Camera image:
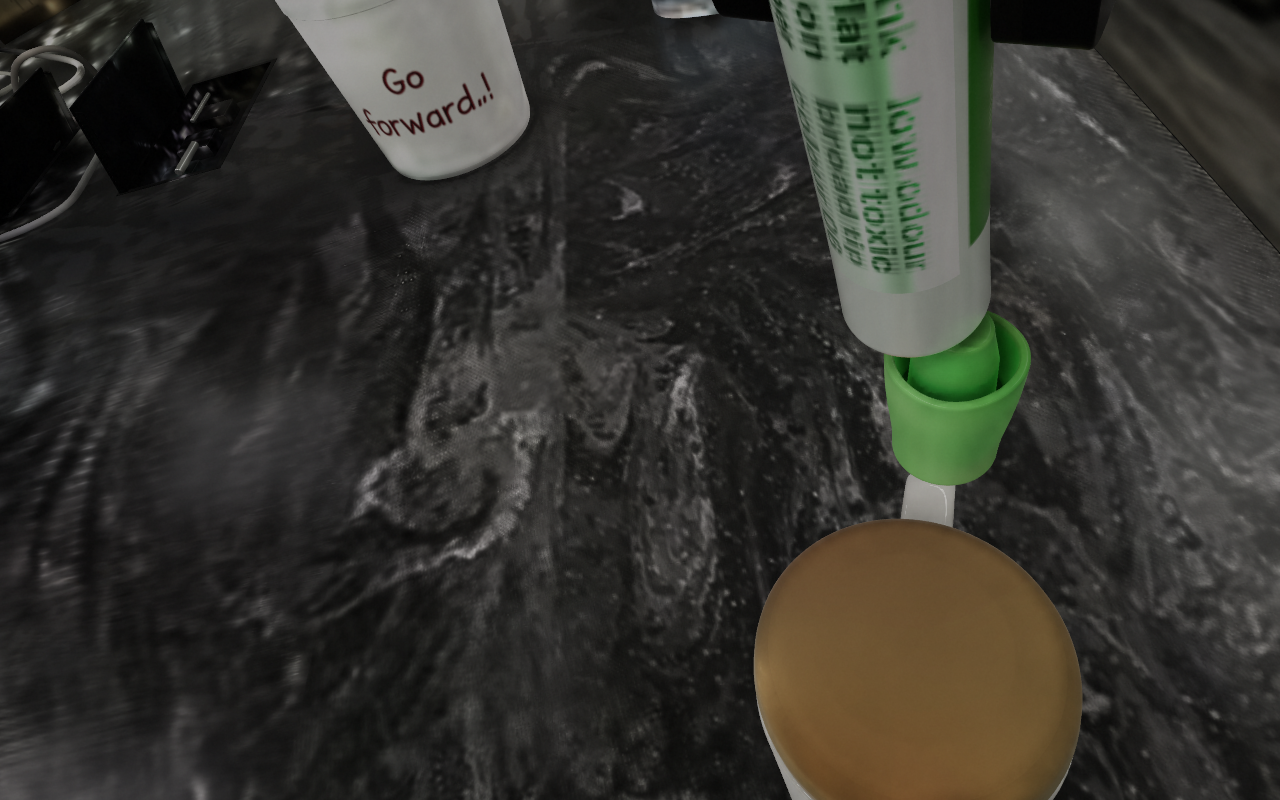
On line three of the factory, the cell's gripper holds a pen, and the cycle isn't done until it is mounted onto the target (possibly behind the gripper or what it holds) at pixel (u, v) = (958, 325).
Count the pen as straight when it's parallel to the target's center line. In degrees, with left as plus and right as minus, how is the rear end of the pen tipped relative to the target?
+4°
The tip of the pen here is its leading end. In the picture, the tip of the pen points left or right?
right
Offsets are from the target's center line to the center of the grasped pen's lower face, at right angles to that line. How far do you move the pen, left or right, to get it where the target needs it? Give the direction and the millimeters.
6 mm right
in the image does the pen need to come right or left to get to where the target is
right
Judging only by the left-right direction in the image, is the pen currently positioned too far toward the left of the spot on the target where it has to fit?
Yes
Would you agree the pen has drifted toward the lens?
No
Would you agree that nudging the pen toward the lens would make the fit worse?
No
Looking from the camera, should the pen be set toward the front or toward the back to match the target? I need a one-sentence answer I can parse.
It should be set toward the front.
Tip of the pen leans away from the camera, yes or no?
Yes
